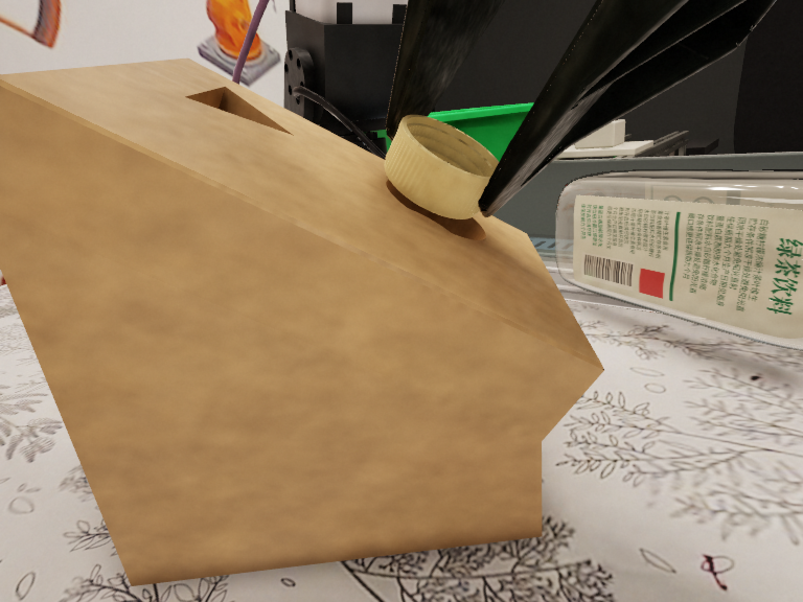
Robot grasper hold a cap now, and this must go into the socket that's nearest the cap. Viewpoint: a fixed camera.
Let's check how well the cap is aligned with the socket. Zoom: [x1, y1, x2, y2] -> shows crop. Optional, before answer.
[330, 70, 540, 280]
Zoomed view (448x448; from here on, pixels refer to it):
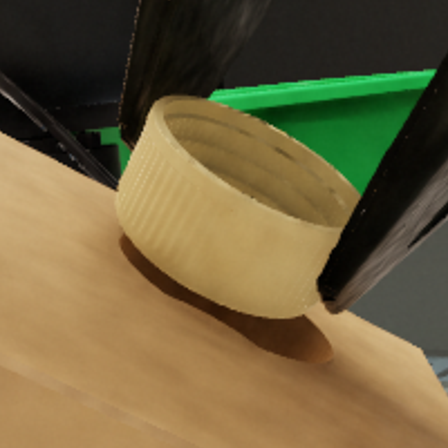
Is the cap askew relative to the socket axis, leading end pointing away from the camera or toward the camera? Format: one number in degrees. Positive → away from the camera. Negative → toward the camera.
10
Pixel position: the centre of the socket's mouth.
(228, 294)
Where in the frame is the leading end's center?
(215, 252)
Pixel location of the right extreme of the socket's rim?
(333, 353)
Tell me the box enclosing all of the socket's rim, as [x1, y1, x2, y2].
[119, 231, 332, 363]
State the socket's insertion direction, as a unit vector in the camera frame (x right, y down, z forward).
[-0.45, 0.78, 0.43]
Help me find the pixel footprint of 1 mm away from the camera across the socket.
1.9
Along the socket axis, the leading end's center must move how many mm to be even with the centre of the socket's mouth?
4 mm
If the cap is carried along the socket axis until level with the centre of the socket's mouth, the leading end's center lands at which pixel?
(200, 279)
